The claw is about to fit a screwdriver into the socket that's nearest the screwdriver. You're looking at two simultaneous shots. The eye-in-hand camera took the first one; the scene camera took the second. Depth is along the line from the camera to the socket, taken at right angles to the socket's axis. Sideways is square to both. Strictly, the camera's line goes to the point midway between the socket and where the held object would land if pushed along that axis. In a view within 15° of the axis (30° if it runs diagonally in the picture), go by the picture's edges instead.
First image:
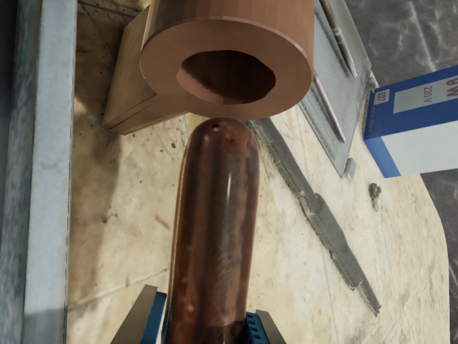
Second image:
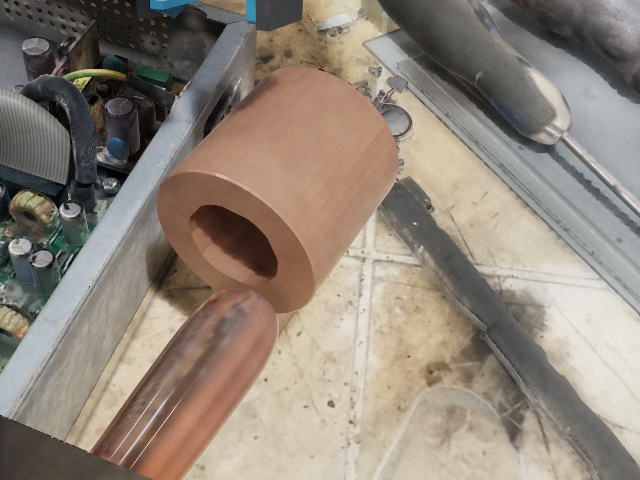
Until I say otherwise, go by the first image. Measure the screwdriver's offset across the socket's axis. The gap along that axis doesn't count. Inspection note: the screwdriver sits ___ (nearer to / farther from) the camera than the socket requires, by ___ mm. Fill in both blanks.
Farther from, 15.5 mm

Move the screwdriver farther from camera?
No

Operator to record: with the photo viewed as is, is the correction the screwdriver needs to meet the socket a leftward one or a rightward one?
Leftward

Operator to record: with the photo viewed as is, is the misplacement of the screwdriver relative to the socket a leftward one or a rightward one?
Rightward
